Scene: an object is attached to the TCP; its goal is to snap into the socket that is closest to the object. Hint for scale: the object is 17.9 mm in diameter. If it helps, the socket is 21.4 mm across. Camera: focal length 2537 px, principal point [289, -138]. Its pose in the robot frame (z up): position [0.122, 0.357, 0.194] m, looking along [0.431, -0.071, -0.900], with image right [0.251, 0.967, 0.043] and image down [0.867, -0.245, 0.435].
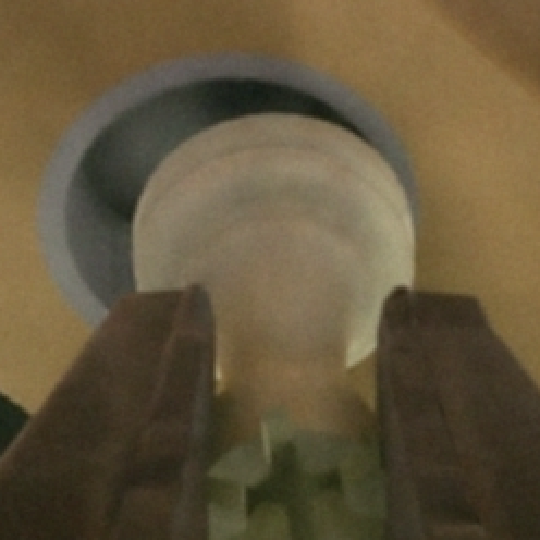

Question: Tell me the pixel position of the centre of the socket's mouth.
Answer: [228, 218]

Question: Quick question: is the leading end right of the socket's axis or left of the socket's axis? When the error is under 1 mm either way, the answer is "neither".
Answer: right

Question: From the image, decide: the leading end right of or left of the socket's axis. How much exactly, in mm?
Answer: right, 3 mm

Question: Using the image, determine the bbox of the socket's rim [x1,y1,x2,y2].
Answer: [65, 78, 391, 351]

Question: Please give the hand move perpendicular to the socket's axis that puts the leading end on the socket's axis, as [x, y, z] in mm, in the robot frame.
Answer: [0.0, -2.8, 0.0]

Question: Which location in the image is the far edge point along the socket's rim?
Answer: [236, 352]

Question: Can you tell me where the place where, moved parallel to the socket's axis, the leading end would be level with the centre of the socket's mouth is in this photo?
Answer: [270, 208]

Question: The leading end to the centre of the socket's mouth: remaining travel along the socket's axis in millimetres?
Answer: 2 mm

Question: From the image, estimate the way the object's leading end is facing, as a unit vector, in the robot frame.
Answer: [0.00, -0.01, -1.00]

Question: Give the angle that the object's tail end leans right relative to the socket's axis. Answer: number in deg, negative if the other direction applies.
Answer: 0.5

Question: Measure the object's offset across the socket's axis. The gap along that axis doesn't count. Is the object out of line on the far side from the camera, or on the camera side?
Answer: On the camera side, 1 mm.

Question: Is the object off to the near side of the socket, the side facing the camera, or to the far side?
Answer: near

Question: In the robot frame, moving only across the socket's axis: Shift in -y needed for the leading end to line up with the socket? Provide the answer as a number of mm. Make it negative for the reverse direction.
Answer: 3
